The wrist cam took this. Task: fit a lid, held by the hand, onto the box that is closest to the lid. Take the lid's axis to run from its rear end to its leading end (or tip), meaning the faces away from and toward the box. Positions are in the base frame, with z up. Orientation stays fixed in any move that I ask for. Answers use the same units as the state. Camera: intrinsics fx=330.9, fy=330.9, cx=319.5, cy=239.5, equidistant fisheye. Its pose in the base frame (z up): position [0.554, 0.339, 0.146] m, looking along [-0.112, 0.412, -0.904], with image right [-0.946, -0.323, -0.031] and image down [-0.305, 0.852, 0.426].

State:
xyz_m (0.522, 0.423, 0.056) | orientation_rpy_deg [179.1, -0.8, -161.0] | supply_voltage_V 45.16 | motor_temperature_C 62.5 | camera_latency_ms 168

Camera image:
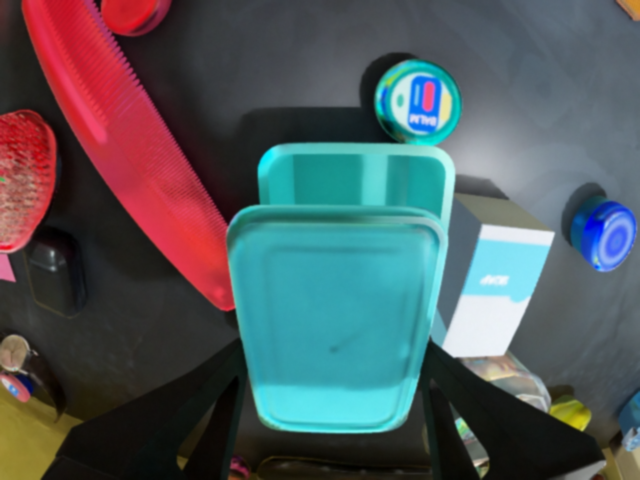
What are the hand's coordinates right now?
(0.522, 0.423, 0.056)
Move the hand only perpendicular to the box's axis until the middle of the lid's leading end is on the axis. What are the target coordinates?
(0.520, 0.405, 0.056)
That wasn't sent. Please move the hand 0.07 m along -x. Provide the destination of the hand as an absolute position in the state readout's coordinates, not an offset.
(0.452, 0.423, 0.056)
